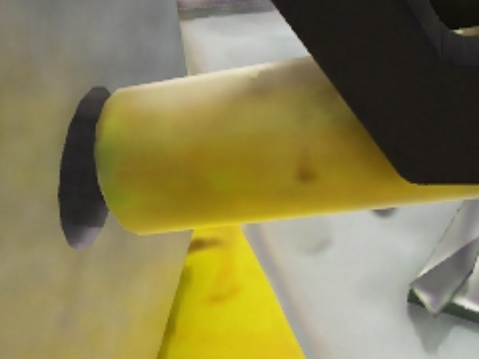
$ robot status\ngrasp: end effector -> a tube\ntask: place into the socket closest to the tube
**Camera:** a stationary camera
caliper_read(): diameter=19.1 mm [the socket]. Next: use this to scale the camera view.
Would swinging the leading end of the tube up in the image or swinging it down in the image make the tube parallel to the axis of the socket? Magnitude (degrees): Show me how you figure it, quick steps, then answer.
Leading end at (131, 161)
20 mm back along its center line: (290, 138)
If it were straight, that would be at (298, 180)
The difference has a component of 39.7 px up in the image
At about 8.9 px/mm, that's 39.7 / 8.9 = 4.5 mm
Its back end leans asin(4.5 / 20) = 13° that way, so its leading end points down in the image
Answer: Up, 13°

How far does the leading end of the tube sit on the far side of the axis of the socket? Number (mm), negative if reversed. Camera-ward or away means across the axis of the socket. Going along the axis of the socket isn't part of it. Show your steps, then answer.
Leading end at (131, 161), socket at (92, 168)
Gap along the axis ≈ 4.0 mm
Pushed straight in, it lands at (98, 157)
Its miss has a component of 5.0 px away from the camera
Scale that way ≈ 2.95 px/mm
Offset = 5.0 / 2.95 = 1.7 mm
Answer: 1.7

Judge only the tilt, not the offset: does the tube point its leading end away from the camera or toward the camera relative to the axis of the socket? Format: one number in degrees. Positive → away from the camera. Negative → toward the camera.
12
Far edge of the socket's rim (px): (118, 170)
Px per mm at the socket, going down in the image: 8.6
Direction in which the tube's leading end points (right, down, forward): [-0.93, 0.14, 0.33]
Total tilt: 18°
